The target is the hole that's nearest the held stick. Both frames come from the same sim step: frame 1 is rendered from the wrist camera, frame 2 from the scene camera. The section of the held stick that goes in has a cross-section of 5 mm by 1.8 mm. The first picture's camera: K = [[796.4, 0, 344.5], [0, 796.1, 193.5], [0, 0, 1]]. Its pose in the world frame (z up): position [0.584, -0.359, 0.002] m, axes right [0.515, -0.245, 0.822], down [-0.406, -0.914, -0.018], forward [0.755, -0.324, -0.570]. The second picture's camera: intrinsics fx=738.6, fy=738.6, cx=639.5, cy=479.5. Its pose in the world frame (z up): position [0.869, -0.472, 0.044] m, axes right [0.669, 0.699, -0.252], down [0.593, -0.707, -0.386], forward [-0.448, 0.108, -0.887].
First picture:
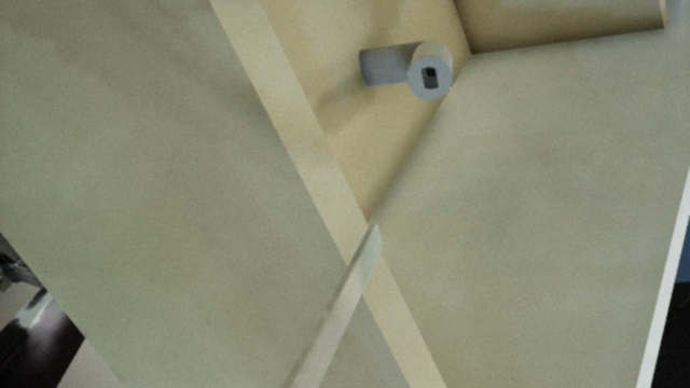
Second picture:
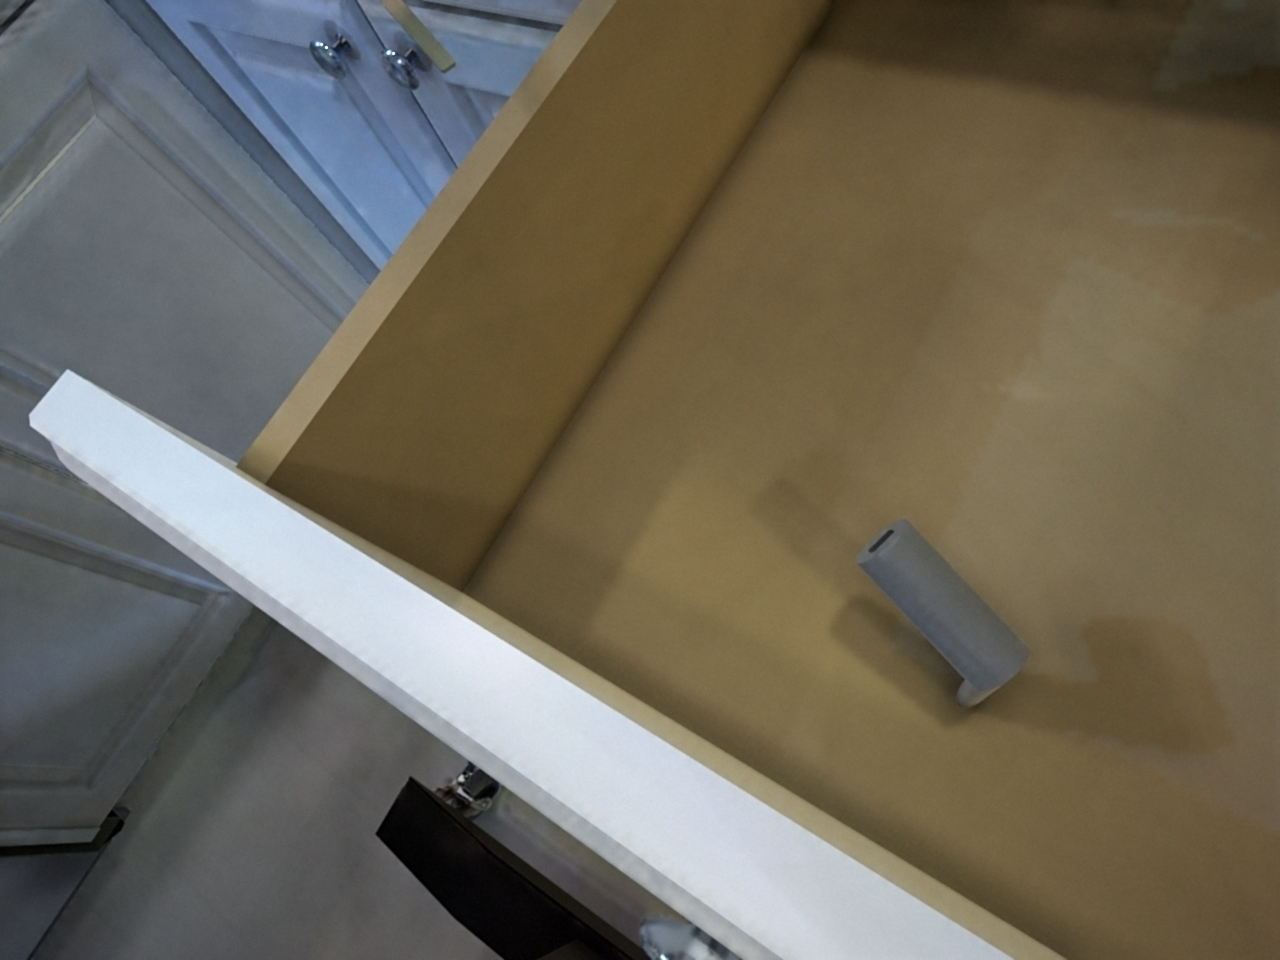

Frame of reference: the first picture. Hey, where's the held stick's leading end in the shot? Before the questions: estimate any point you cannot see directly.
[376, 234]
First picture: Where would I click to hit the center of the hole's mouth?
[429, 78]
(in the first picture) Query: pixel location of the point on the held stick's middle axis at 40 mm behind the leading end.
[317, 337]
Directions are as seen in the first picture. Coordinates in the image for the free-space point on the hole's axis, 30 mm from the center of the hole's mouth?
[427, 94]
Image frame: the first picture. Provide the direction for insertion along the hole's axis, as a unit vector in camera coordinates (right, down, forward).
[0.13, -0.32, 0.94]
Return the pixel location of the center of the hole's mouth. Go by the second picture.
[881, 541]
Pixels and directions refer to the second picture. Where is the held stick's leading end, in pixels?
[449, 68]
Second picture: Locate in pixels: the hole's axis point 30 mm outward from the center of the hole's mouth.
[797, 452]
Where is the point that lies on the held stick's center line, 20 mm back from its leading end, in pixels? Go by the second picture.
[403, 15]
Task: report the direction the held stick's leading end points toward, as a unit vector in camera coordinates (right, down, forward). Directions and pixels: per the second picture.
[0.63, 0.76, -0.12]
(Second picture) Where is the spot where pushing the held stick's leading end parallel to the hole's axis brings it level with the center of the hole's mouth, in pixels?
[886, 530]
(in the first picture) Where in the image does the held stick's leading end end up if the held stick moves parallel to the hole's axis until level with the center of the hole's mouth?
[417, 69]
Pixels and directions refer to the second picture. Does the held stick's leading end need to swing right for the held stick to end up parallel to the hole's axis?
Yes
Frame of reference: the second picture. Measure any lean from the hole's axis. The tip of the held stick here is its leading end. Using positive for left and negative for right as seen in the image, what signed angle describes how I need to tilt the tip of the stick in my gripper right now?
-2°
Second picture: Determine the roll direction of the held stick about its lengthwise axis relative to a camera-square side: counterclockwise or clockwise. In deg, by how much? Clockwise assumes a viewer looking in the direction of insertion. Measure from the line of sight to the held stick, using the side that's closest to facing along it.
Counterclockwise, 16°
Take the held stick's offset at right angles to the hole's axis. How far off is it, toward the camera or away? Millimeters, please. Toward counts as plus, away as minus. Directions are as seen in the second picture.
-4.7 mm
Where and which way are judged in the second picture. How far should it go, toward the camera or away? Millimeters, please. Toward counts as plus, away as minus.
+4.7 mm
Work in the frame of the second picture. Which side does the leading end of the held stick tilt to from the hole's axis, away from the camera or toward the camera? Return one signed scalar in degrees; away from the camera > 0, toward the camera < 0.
-6
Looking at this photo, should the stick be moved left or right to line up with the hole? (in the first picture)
It should be moved right.
